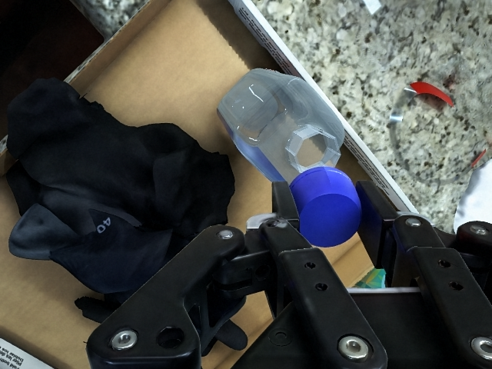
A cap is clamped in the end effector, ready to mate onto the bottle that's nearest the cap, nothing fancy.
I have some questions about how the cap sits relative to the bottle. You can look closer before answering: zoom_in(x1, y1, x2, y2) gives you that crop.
zoom_in(230, 90, 410, 270)
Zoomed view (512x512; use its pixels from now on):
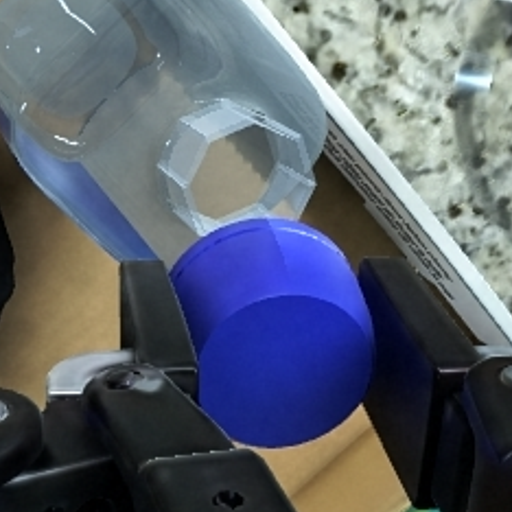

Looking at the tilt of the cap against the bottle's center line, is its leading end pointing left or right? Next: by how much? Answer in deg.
Right, 9°

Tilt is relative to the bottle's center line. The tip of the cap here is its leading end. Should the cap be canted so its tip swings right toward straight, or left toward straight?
Left

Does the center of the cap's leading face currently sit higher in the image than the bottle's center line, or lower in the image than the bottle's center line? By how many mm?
Lower, 11.9 mm

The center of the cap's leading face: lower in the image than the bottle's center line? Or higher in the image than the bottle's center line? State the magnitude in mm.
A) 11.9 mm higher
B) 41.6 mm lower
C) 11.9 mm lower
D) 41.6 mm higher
C

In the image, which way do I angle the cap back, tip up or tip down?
Tip down

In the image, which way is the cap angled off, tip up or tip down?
Tip up
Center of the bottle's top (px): (249, 184)
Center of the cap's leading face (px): (255, 306)
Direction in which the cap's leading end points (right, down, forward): [-0.01, -0.41, 0.91]
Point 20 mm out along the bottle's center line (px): (291, 213)
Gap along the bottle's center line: 31.0 mm
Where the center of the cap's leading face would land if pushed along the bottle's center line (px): (197, 248)
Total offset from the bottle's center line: 15.2 mm
